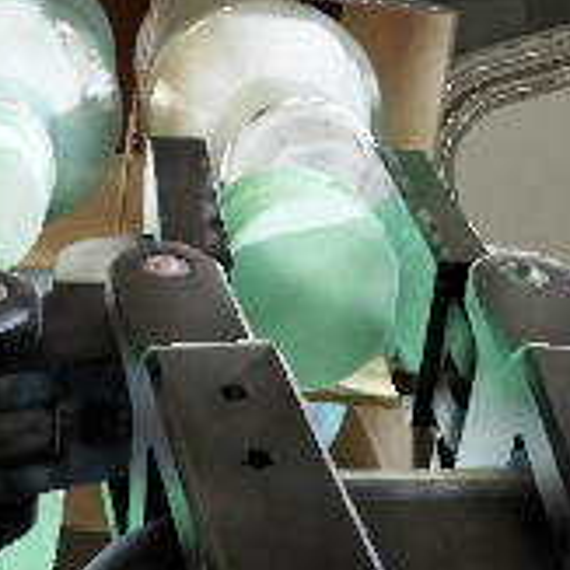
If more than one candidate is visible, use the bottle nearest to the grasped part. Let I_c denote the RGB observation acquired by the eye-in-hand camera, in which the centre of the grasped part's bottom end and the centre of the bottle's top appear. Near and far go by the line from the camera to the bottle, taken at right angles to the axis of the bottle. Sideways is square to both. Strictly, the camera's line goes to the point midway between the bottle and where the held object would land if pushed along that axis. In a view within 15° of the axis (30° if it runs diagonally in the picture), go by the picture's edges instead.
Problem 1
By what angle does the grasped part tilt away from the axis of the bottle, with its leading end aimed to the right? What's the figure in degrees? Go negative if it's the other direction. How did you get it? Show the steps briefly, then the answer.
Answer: Leading end at [281, 255]
10 mm back along its center line: [293, 276]
If it were straight, that would be at [292, 278]
The difference has a component of 2.5 px to the right
At about 7.85 px/mm, that's 2.5 / 7.85 = 0.3 mm
Its tail end leans asin(0.3 / 10) = 2° that way, so its leading end points to the left
Final answer: -2
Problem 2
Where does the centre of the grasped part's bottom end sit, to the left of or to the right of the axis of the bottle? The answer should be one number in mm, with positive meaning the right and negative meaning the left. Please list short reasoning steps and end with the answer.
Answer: Leading end at [281, 255], bottle at [320, 207]
Gap along the axis ≈ 16.2 mm
Pushed straight on, it lands at [267, 223]
Its miss has a component of 54.8 px to the left
Scale that way ≈ 6.79 px/mm
Offset = 54.8 / 6.79 = 8.1 mm
Final answer: -8.1
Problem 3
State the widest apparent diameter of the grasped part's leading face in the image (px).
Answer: 184
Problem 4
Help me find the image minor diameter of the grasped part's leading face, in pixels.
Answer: 174
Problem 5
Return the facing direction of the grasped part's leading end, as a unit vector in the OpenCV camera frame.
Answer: [0.00, -0.28, 0.96]
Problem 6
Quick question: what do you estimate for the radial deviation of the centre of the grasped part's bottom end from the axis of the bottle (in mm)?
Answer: 8.2
